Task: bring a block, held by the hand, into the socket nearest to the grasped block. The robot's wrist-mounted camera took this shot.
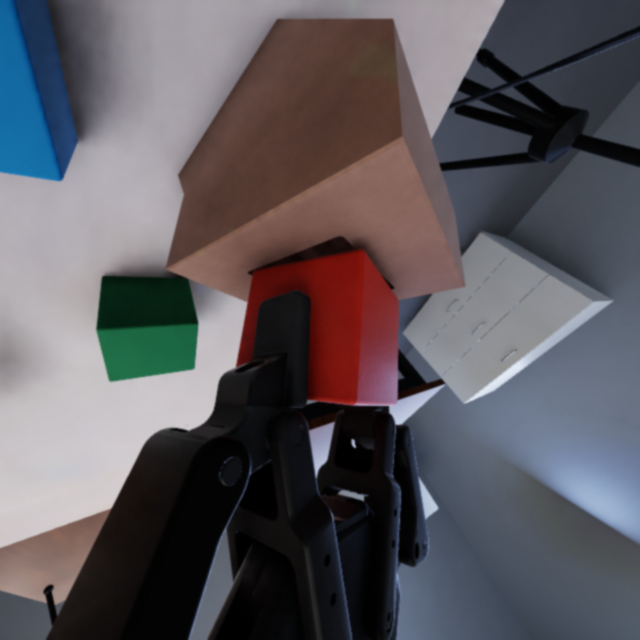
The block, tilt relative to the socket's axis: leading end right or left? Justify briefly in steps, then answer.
Leading end at [330, 285]
30 mm back along its center line: [324, 350]
If it were straight, that would be at [329, 350]
The difference has a component of 4.1 px left
At about 2.39 px/mm, that's 4.1 / 2.39 = 1.7 mm
Its tail end leans asin(1.7 / 30) = 3° that way, so its leading end points right
Final answer: Right

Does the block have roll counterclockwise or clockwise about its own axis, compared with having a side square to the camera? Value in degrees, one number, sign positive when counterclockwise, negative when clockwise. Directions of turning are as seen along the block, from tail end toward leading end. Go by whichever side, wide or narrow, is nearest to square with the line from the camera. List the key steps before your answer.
Across its leading end, its midline runs from [287, 291] to [385, 277]
Square to the camera, that would run from [276, 280] to [385, 290]
So it's rolled about 29° counterclockwise
Final answer: 29

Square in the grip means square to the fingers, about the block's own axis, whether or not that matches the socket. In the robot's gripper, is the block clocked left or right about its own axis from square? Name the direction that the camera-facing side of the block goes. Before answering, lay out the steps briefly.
Across its leading end, its midline runs from [287, 291] to [385, 277]
Square in the fingers, that would run from [291, 293] to [381, 274]
So it's rolled about 8° right
Final answer: Right

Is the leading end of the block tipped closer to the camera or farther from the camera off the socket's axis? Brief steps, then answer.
If it were straight, the block would be seen about 64° from end-on
It's seen about 67° from end-on
Its tail end leans 67 - 64 = 3° farther from the camera, so its leading end points closer to the camera
Final answer: Closer

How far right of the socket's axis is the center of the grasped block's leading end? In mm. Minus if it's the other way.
3.4

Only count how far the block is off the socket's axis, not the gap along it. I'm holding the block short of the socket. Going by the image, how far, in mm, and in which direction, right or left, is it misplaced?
3.4 mm, right

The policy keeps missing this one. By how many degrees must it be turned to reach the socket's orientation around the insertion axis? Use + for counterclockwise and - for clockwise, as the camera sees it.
7°

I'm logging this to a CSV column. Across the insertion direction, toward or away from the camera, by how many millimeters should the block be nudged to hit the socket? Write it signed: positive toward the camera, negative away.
-3.7

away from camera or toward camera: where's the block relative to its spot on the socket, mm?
toward camera, 3.7 mm
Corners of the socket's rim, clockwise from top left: [246, 272], [341, 234], [395, 288], [313, 306]
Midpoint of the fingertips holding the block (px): [328, 311]
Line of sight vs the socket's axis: 64°
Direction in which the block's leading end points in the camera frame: [0.10, -0.96, 0.27]
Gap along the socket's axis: 3.9 mm
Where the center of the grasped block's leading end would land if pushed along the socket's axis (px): [331, 277]
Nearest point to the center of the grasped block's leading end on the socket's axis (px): [323, 288]
